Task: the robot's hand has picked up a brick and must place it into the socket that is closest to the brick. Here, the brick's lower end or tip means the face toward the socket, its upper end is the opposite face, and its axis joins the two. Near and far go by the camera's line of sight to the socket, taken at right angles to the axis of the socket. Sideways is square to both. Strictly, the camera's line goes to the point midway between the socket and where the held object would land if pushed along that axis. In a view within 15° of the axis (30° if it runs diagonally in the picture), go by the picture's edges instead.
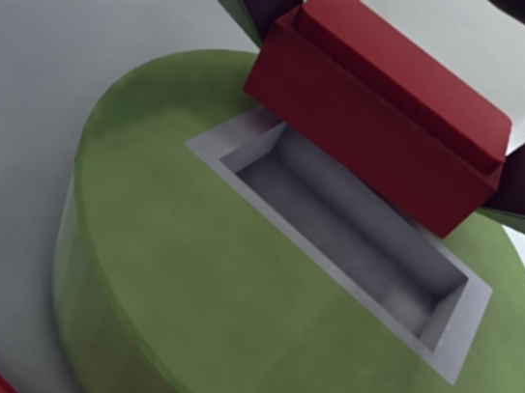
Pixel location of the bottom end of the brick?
(362, 140)
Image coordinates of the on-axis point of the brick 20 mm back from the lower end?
(405, 81)
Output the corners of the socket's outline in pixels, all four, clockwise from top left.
(217, 159), (290, 118), (469, 278), (433, 353)
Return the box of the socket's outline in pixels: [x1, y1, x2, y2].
[217, 118, 469, 353]
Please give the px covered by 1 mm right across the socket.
4.1
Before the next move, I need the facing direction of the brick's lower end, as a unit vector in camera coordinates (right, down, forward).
[-0.45, 0.54, 0.71]
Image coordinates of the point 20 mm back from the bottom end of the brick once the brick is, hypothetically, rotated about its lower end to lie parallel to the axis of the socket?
(406, 81)
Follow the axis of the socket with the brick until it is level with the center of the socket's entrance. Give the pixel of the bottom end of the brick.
(353, 152)
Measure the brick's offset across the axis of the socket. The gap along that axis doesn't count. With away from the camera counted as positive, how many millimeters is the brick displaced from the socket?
26 mm
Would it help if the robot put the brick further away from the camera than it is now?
No
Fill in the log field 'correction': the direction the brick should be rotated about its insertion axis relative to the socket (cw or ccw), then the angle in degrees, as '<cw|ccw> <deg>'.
cw 8
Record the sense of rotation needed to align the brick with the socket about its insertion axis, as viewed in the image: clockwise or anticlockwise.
clockwise
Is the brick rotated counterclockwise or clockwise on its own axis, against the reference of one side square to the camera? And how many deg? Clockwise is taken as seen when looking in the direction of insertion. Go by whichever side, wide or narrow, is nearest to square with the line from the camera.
counterclockwise, 1°
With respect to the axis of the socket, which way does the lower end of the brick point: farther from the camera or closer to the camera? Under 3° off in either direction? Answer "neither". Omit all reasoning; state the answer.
neither
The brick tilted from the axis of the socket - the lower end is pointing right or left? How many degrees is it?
0°
